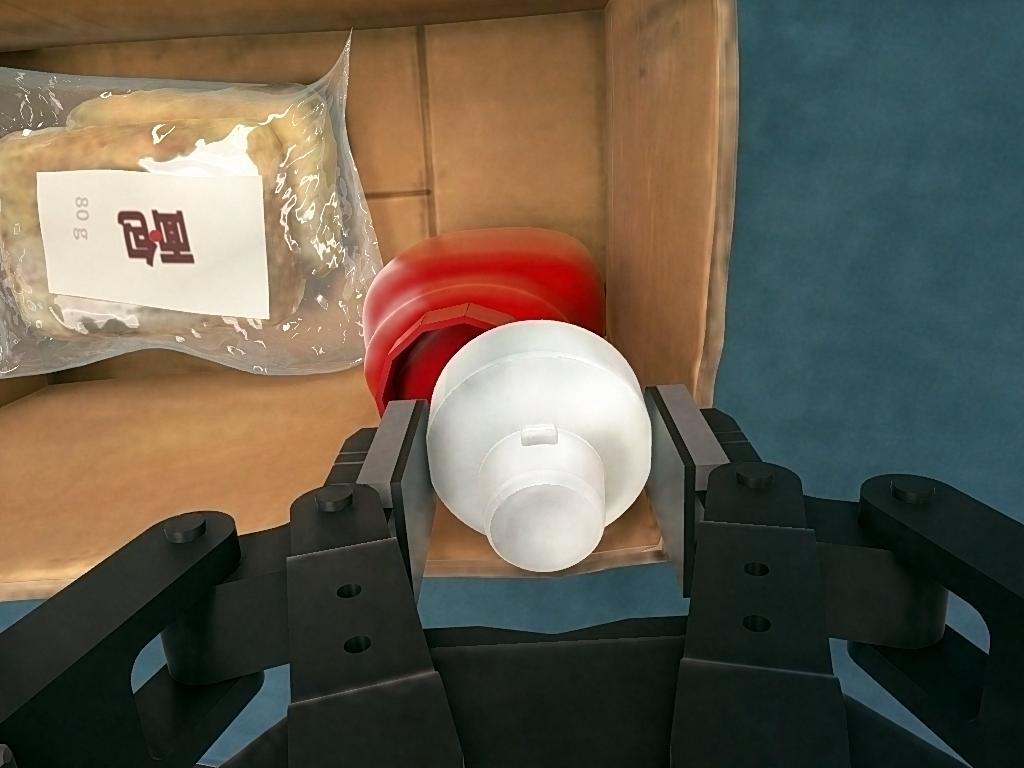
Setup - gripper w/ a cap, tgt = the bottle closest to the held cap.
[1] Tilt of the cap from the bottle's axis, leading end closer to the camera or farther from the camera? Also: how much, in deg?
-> 11° closer
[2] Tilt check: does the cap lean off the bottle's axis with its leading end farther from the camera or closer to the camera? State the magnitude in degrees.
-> 11° closer
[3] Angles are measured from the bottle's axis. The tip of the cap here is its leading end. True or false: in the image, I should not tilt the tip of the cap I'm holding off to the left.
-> True
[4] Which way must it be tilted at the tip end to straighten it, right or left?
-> right
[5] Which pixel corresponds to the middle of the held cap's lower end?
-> (536, 415)
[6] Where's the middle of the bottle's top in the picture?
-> (462, 402)
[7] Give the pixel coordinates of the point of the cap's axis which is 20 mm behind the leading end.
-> (541, 473)
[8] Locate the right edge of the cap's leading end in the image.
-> (640, 426)
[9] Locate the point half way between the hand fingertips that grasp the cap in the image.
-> (539, 452)
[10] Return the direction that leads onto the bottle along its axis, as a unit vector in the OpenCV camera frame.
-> [0.03, -0.29, 0.96]
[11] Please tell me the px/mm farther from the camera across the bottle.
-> 4.7
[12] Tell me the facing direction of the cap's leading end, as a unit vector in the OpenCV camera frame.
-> [-0.01, -0.48, 0.88]
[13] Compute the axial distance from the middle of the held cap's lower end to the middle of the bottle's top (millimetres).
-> 6
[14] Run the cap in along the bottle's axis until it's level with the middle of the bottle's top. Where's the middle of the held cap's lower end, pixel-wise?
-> (536, 405)
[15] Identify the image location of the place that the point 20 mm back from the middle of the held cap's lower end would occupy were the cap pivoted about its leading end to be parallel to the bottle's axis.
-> (536, 453)
